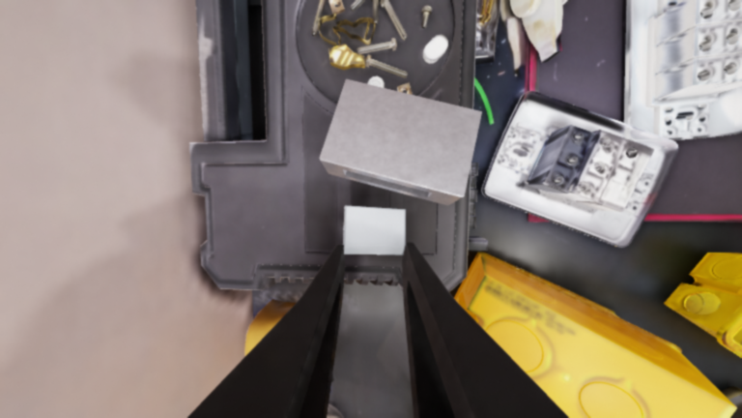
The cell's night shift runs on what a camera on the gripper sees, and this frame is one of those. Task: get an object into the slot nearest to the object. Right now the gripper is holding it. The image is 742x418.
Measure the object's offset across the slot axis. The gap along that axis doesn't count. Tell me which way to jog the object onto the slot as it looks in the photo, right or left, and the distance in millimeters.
Right, 1.6 millimeters
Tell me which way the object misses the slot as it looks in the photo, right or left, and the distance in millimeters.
Left, 1.6 millimeters
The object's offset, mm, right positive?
-1.6 mm
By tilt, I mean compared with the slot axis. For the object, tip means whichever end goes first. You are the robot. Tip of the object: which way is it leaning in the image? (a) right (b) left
b
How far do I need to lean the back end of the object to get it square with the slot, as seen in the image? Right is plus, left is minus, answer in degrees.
-14°
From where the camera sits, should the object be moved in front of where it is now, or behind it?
in front
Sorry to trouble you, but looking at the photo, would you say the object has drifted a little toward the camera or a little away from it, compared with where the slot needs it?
away
